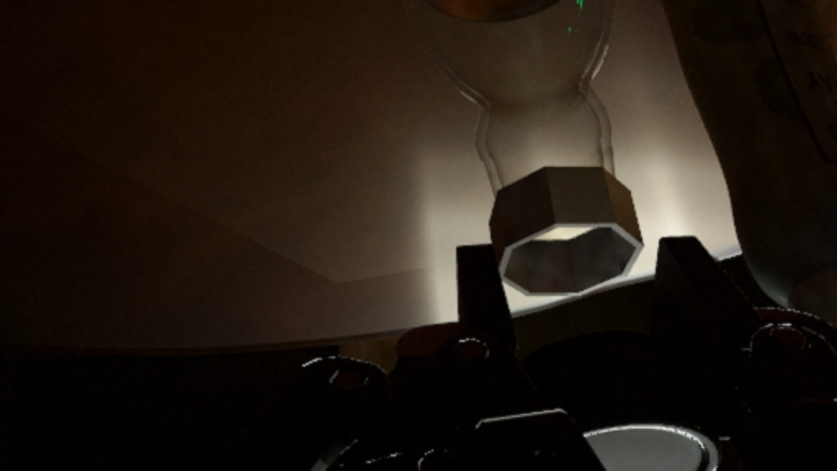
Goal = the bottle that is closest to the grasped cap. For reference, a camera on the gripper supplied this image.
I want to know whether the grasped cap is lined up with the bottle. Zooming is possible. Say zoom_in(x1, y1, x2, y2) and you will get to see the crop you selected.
zoom_in(310, 11, 770, 471)
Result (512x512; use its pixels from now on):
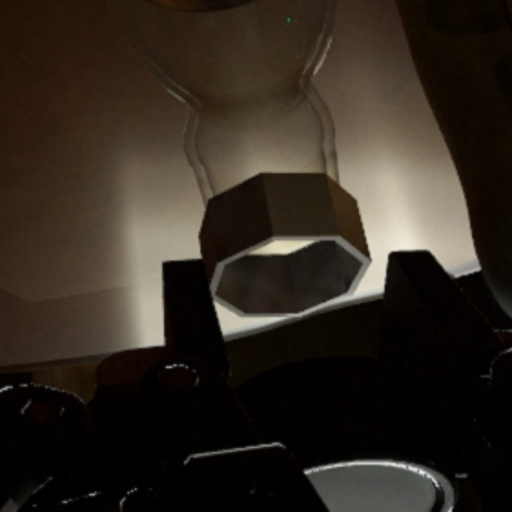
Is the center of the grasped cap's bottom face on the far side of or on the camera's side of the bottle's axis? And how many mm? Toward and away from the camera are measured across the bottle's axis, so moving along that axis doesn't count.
Camera's side, 7.3 mm
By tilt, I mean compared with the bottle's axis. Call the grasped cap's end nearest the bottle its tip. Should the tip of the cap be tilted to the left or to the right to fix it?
The tip should be tilted to the right.
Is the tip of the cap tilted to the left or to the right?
The tip is tilted to the left.
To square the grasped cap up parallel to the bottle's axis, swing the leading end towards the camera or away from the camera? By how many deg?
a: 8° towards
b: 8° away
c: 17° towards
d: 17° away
a
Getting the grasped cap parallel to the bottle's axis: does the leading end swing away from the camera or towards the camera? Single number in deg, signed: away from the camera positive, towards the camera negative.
-8
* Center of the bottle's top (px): (288, 279)
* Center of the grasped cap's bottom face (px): (315, 416)
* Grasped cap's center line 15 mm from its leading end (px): (335, 503)
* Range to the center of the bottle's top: 17.7 cm
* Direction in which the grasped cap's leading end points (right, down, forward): [-0.06, -0.75, 0.66]
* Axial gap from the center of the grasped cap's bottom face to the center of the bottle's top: 29.8 mm
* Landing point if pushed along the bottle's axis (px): (285, 258)
